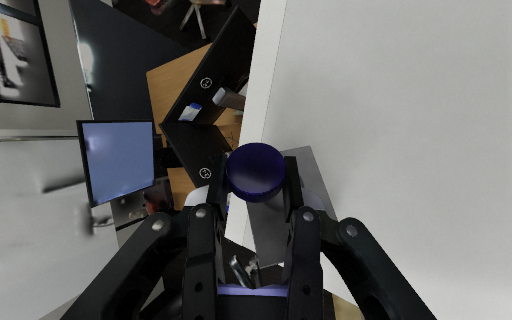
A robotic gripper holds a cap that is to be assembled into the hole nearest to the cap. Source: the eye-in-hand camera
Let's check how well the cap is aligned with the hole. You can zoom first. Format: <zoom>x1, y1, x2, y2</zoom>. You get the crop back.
<zoom>160, 110, 350, 300</zoom>
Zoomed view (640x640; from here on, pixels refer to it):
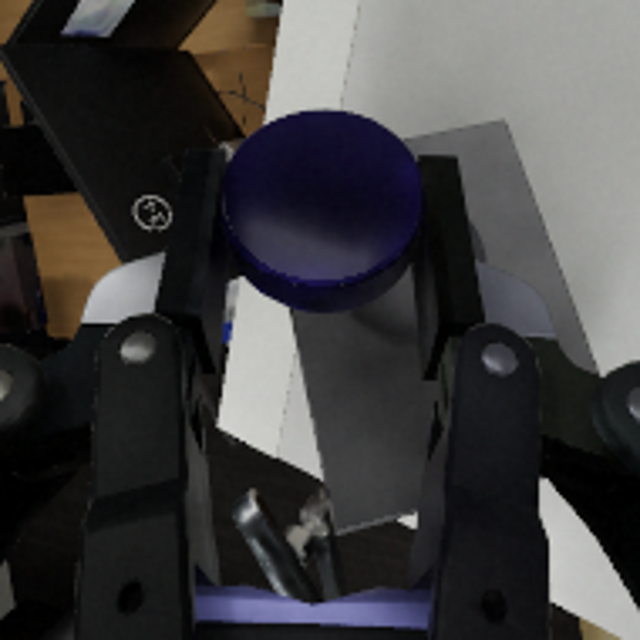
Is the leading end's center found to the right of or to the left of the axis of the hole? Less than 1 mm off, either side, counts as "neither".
Left
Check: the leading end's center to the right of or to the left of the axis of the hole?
Left
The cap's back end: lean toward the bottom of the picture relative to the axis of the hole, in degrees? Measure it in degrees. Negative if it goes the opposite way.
-9
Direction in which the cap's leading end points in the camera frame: [-0.01, 0.51, 0.86]
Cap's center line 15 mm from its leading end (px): (322, 189)
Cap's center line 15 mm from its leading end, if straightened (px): (324, 201)
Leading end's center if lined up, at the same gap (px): (433, 227)
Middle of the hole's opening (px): (407, 260)
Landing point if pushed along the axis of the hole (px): (318, 256)
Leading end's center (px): (322, 222)
